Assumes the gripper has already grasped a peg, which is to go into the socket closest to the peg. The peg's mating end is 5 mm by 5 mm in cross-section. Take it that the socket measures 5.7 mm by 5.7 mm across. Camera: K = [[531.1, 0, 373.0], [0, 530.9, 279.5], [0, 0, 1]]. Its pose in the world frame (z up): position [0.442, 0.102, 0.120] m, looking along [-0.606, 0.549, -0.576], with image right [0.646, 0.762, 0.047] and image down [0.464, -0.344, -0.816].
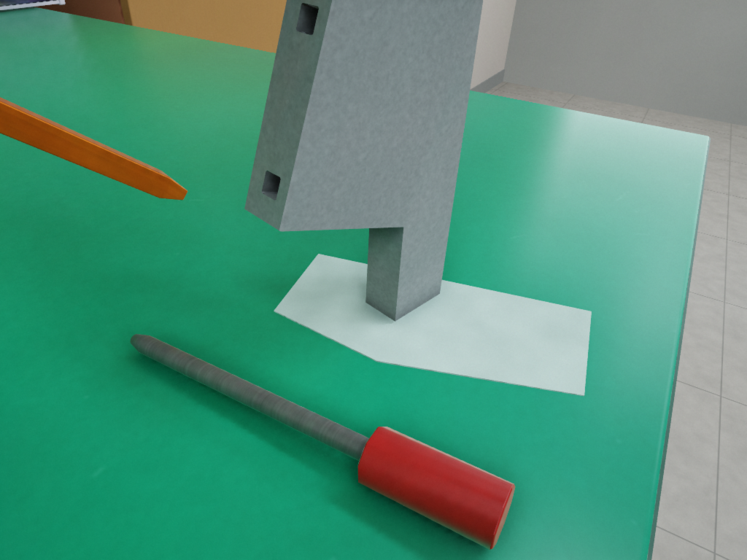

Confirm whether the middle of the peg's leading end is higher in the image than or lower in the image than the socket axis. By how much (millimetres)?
lower, 3 mm

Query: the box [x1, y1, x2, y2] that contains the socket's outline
[261, 169, 281, 201]

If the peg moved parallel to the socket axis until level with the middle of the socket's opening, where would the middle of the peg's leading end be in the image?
(250, 196)

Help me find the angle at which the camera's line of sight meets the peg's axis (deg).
58.0°

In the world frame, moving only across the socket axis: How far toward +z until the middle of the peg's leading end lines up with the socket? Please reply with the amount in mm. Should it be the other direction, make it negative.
5

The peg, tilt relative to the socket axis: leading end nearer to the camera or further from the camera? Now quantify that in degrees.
further, 3.6°

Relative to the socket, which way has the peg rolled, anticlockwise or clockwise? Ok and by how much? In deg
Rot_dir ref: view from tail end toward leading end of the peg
clockwise, 1.2°

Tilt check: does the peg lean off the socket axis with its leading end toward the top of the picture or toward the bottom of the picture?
down

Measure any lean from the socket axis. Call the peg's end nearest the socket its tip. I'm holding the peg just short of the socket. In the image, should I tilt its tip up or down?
Up

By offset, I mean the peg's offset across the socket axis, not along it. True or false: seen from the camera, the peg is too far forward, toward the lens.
False

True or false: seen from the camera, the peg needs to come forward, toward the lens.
True

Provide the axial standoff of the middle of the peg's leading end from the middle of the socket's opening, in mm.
18 mm

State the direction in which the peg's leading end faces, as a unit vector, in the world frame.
[-0.02, 0.78, -0.63]

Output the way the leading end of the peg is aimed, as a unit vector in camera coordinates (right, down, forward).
[0.55, 0.23, 0.80]

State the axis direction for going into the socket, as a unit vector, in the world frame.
[-0.09, 0.94, -0.33]

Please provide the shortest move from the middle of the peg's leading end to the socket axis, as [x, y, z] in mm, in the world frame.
[6.6, 2.3, 4.8]

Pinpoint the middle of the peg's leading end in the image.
(183, 194)

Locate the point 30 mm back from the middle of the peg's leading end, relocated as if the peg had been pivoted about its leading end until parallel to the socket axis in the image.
(31, 190)

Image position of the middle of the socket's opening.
(271, 185)
